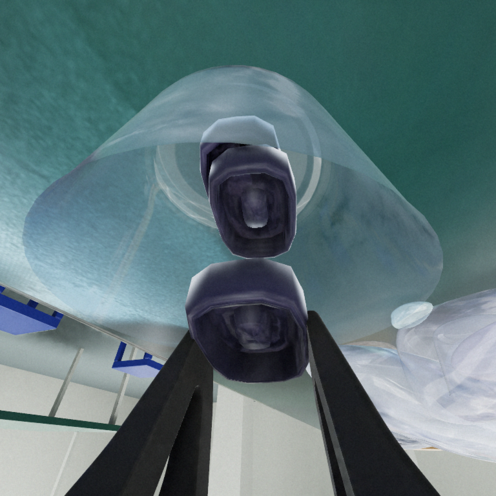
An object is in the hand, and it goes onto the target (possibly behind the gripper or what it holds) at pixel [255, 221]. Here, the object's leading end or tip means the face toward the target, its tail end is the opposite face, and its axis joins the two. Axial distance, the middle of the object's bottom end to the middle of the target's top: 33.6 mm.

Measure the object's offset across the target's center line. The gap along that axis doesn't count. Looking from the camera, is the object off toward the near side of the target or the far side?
Far side

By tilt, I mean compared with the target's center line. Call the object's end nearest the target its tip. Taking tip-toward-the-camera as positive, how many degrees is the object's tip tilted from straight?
-9 degrees

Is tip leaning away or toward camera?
away

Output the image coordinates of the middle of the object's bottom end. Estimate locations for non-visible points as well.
(253, 310)

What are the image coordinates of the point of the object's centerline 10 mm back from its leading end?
(253, 340)

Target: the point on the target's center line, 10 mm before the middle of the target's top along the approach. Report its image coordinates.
(254, 241)

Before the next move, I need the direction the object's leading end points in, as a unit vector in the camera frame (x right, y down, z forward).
[0.02, -0.66, 0.75]

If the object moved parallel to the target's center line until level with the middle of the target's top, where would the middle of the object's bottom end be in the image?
(255, 233)
